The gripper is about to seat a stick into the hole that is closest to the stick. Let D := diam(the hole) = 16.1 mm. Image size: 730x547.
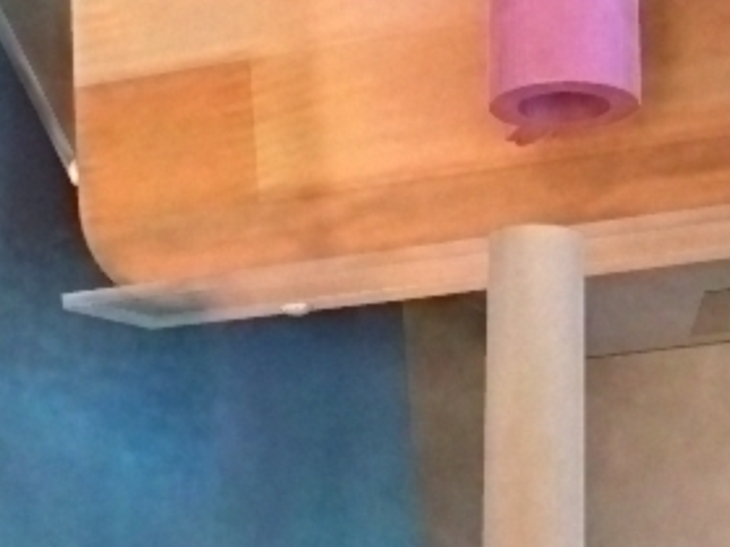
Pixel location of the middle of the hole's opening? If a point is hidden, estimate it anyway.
(563, 107)

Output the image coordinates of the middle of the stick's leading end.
(536, 235)

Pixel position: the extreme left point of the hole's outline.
(516, 108)

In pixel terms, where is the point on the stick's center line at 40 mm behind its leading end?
(532, 494)

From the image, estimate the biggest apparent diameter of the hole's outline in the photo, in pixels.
94 px

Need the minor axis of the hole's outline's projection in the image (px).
30 px

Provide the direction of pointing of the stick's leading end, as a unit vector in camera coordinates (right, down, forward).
[0.02, -0.98, 0.18]

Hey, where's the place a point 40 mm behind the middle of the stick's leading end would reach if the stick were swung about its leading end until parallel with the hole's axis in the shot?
(539, 494)

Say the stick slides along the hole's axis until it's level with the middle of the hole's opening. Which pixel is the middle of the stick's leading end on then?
(534, 85)

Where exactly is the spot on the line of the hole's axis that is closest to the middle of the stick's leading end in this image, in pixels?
(565, 247)

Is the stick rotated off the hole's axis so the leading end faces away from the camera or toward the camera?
Away

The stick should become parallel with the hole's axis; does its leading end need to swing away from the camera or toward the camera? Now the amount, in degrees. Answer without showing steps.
Toward, 3°

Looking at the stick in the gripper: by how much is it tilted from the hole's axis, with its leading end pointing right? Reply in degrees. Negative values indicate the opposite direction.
1

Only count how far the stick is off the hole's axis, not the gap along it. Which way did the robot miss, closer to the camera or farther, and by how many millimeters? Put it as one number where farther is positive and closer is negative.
-11.2 mm

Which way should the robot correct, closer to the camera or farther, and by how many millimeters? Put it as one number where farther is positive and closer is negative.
+11.2 mm
